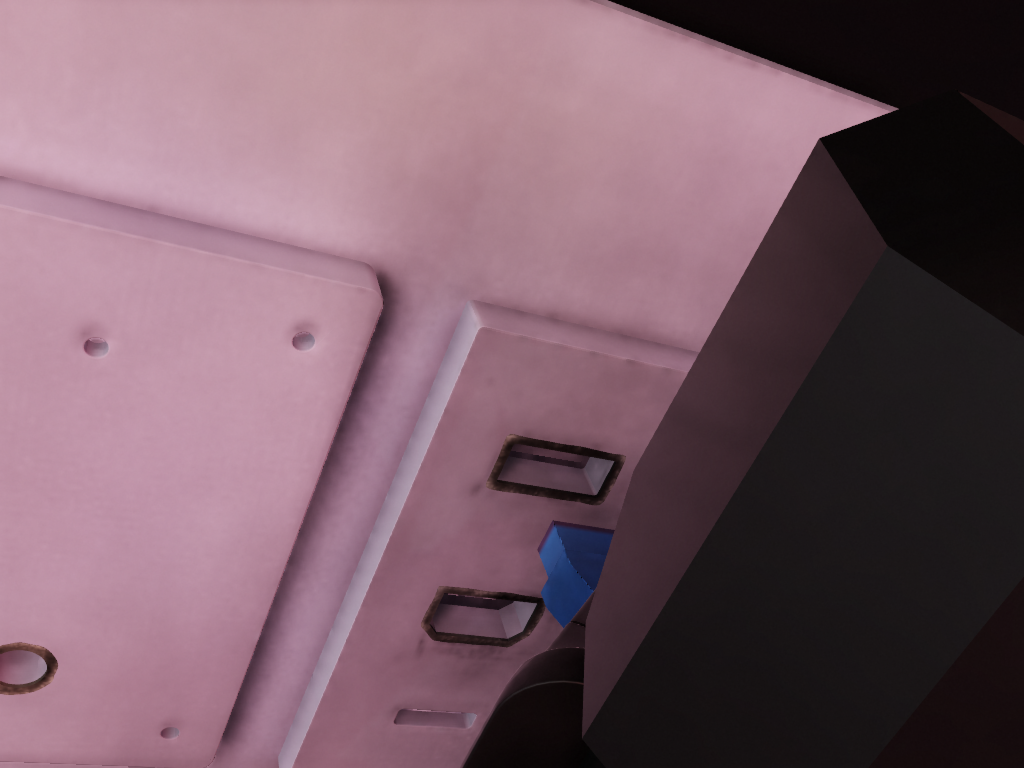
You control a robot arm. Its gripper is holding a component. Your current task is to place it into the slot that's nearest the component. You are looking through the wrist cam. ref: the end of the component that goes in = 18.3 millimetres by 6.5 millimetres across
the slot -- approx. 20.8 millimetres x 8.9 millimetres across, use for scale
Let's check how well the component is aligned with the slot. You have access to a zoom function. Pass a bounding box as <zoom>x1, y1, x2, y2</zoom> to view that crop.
<zoom>430, 340, 700, 610</zoom>
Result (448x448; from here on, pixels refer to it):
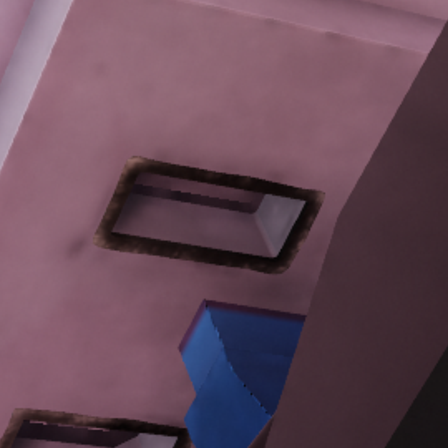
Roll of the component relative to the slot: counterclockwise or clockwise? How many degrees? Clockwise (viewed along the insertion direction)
0.6 degrees clockwise
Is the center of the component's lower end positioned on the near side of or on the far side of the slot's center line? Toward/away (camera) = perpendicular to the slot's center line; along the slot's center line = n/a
Far side
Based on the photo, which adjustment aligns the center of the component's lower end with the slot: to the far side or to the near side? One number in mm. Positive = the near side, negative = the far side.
2.0
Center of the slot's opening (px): (210,218)
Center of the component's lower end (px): (270,335)
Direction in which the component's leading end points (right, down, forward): [-0.25, -0.56, 0.79]
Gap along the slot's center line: 17.4 mm
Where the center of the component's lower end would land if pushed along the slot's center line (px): (221,228)
